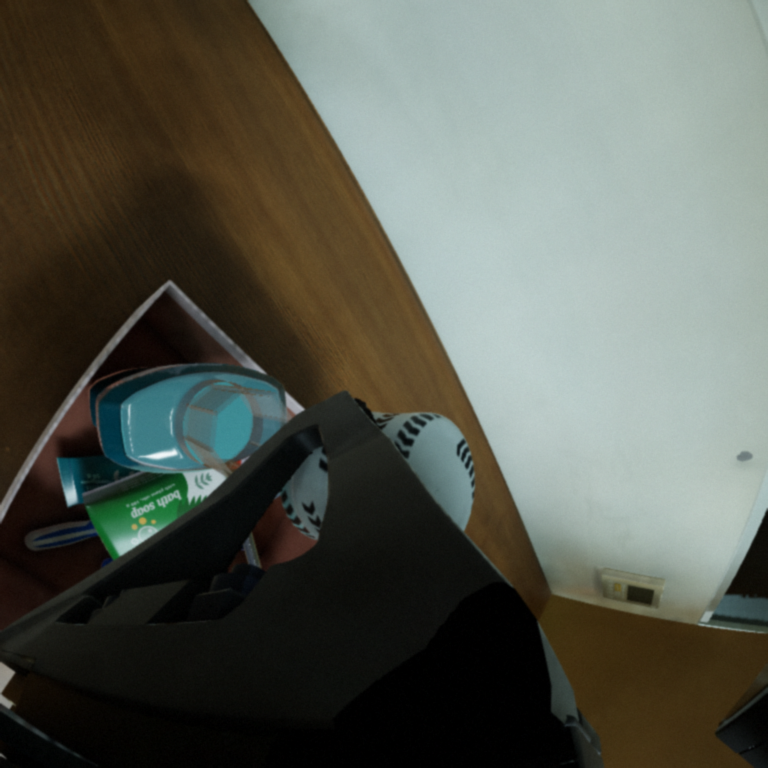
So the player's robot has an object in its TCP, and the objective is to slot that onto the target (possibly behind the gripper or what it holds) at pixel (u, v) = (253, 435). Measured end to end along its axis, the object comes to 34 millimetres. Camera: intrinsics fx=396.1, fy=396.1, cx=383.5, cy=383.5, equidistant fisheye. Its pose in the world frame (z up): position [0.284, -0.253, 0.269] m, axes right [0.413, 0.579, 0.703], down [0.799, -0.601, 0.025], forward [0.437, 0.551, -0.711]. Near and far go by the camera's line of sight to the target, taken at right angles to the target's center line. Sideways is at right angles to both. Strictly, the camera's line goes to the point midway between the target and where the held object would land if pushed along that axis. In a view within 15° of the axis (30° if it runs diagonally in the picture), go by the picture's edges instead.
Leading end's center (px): [330, 478]
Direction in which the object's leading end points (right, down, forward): [-0.72, 0.10, 0.69]
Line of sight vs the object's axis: 39°
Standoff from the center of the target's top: 16.5 mm
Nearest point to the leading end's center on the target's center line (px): [284, 444]
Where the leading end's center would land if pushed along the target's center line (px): [296, 466]
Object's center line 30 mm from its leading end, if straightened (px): [420, 506]
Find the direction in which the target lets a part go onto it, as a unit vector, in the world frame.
[0.00, 0.00, -1.00]
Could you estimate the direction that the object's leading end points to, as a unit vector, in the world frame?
[0.08, -0.10, -0.99]
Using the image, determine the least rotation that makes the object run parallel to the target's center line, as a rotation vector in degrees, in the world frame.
[5, 5, 0]
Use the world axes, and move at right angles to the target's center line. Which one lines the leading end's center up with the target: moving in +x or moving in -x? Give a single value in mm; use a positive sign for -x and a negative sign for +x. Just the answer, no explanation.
+16.2
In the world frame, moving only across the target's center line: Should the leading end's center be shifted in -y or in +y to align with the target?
-y
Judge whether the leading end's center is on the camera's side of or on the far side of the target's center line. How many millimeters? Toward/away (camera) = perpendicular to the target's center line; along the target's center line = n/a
Far side, 16.3 mm
